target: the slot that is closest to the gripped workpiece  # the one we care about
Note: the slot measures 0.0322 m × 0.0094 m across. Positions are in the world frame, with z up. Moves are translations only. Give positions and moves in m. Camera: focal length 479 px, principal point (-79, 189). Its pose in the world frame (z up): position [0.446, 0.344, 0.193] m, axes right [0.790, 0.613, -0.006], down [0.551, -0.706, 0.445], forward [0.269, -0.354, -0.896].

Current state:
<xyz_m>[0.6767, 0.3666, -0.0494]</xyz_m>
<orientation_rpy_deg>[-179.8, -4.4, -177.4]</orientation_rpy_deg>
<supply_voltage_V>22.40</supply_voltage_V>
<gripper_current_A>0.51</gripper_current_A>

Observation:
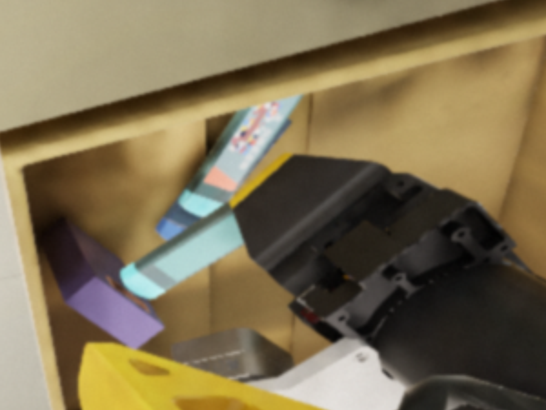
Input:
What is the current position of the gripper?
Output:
[0.6767, 0.3666, -0.0494]

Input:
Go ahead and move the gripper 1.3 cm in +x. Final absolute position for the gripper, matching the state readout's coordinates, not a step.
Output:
[0.6897, 0.3666, -0.0494]
